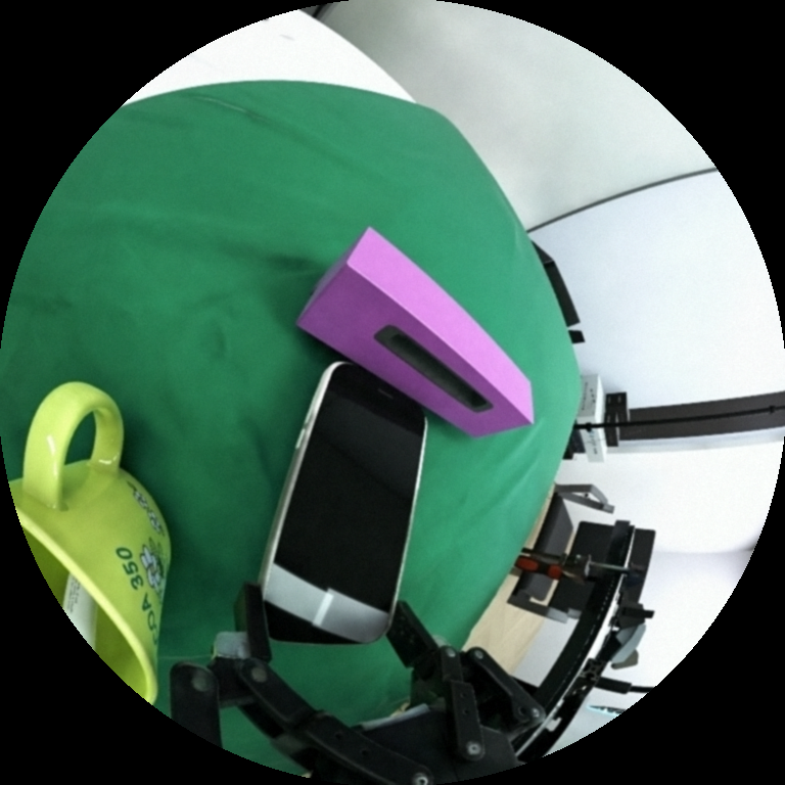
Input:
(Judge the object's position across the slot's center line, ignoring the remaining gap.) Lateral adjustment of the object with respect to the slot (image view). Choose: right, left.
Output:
Right
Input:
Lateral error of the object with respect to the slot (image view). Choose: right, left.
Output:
Left
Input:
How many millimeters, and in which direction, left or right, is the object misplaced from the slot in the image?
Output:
33 mm, left
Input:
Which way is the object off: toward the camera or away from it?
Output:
Away from the camera, 18 mm.
